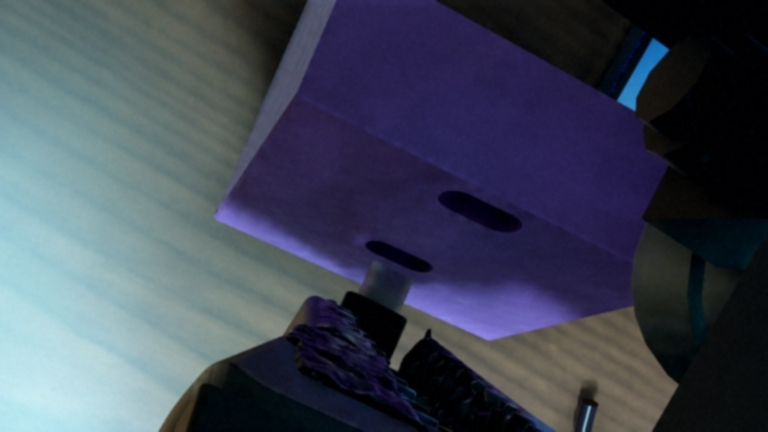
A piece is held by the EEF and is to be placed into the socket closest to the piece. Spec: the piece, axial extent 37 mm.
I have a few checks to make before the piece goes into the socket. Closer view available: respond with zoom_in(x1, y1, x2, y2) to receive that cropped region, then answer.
zoom_in(330, 200, 490, 360)
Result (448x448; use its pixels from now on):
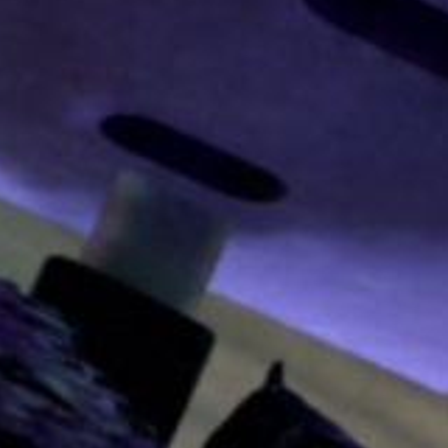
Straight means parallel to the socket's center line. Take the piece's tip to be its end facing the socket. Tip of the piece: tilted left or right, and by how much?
Right by 6°
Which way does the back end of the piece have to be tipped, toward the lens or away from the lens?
Toward the lens
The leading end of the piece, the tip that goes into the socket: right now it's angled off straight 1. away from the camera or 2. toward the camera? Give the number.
2
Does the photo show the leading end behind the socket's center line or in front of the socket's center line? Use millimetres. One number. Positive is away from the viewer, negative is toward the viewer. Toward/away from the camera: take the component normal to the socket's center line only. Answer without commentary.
-2.3
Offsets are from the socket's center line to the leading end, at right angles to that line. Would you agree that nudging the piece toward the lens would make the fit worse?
Yes
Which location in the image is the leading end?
x=177, y=199
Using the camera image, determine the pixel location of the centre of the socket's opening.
x=193, y=159
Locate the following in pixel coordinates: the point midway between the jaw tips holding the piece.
x=73, y=423
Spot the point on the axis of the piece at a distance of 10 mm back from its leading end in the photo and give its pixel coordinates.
x=111, y=343
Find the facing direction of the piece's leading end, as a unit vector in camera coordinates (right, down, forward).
[0.41, -0.88, 0.24]
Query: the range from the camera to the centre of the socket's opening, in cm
14.3 cm
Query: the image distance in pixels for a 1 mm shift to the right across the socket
15.5
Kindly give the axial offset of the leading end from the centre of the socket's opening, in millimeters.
3.7 mm
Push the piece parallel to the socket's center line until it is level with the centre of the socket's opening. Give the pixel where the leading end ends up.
x=195, y=146
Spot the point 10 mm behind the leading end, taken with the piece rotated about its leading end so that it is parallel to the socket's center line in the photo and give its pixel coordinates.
x=127, y=346
